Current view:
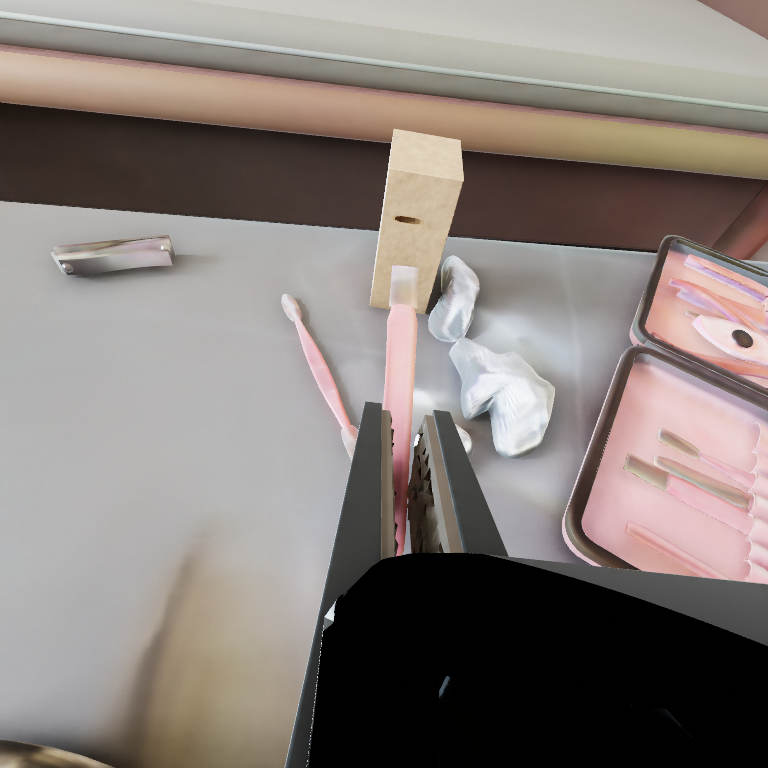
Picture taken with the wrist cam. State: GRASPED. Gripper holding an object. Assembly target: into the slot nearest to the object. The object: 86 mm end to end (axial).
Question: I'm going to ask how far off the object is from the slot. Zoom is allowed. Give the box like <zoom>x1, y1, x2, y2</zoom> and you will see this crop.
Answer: <zoom>280, 110, 520, 350</zoom>
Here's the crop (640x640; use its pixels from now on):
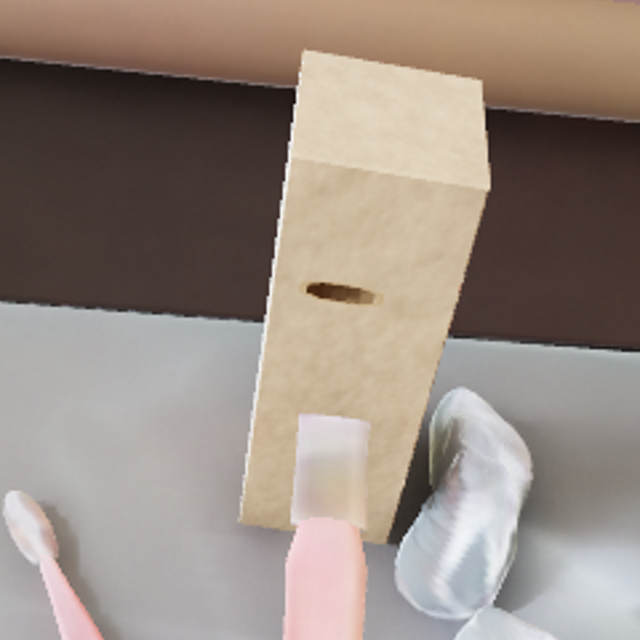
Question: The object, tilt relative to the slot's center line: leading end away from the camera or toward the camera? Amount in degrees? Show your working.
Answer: If it were straight, the object would be seen about 38° from end-on
It's seen about 53° from end-on
Its rear end leans 53 - 38 = 15° away from the camera, so its leading end points toward the camera
Final answer: Toward, 15°
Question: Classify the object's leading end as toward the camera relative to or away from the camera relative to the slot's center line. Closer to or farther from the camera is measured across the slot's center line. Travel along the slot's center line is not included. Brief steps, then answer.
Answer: Leading end at (334, 420), slot at (341, 293)
Gap along the axis ≈ 31.4 mm
Pushed straight in, it lands at (342, 273)
Its miss has a component of 20.6 px toward the camera
Scale that way ≈ 6.74 px/mm
Offset = 20.6 / 6.74 = 3.1 mm
Final answer: Toward
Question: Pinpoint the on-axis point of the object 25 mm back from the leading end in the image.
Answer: (324, 607)
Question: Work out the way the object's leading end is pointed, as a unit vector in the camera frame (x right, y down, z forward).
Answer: [0.06, -0.93, 0.37]
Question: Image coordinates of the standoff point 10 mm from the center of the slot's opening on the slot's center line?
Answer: (339, 336)
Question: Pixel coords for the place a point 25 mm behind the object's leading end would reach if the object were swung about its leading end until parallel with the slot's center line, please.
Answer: (325, 570)
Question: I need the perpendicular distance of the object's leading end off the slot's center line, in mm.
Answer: 3.1 mm
